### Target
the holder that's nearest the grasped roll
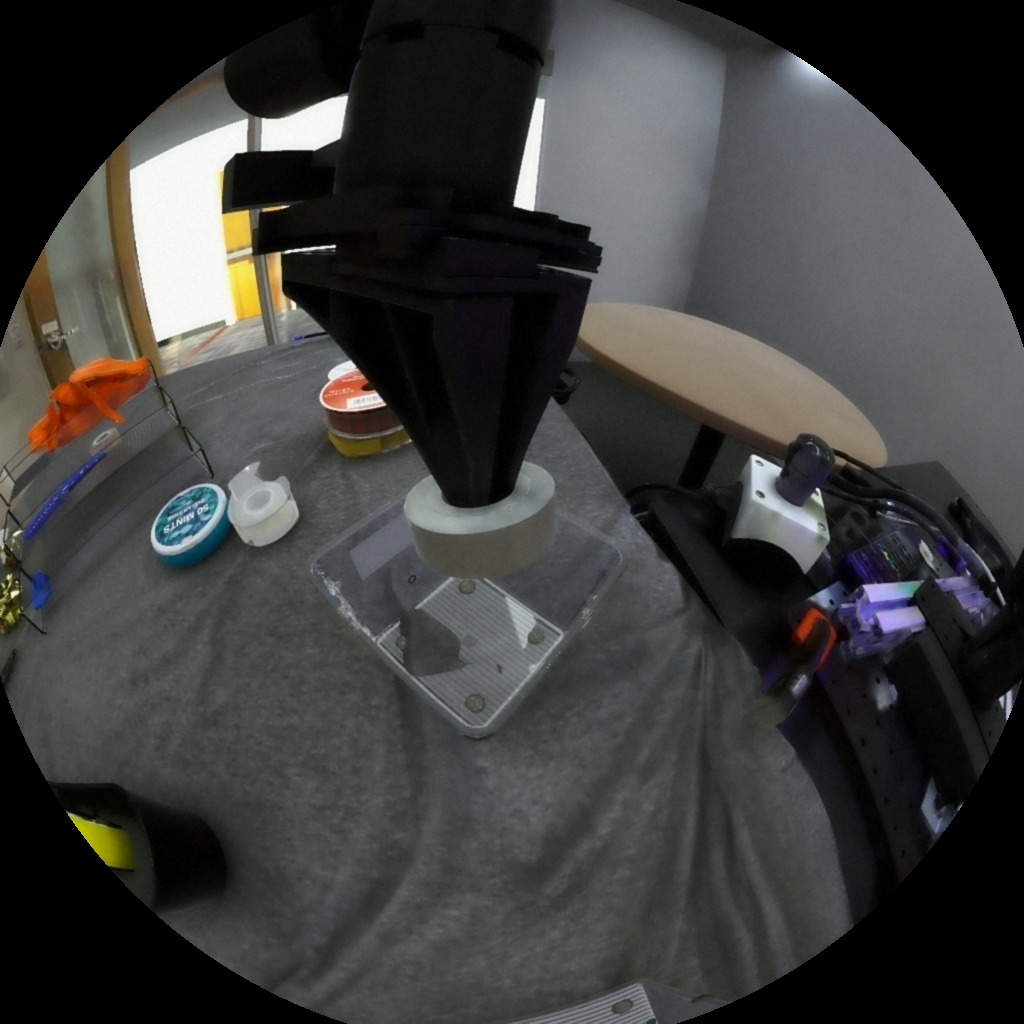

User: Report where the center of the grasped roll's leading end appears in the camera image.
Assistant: [485, 532]

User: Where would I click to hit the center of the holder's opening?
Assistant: [467, 561]

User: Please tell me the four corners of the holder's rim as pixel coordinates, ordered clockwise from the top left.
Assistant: [303, 564], [462, 457], [628, 551], [480, 738]

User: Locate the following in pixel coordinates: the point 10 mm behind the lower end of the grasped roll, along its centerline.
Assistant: [481, 509]

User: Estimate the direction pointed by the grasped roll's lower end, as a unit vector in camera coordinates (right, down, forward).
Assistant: [0.11, 0.85, 0.52]

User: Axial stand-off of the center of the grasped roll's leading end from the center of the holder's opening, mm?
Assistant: 10.8 mm

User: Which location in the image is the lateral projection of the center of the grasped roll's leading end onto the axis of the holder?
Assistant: [466, 542]

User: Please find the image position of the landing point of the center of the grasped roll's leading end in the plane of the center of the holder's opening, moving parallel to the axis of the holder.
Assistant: [485, 550]

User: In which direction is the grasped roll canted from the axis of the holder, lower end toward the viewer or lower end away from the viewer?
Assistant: Toward

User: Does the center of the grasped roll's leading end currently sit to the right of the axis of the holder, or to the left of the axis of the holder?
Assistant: Right

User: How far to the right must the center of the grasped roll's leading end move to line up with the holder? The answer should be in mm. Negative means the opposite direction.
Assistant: -7.1

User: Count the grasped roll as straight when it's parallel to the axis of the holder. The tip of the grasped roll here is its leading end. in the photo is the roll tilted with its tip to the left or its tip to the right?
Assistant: right

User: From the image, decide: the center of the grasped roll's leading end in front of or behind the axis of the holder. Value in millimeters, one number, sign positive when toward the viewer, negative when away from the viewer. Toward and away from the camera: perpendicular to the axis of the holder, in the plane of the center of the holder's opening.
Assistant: -5.3

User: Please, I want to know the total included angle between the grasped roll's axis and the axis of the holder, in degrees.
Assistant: 17 degrees
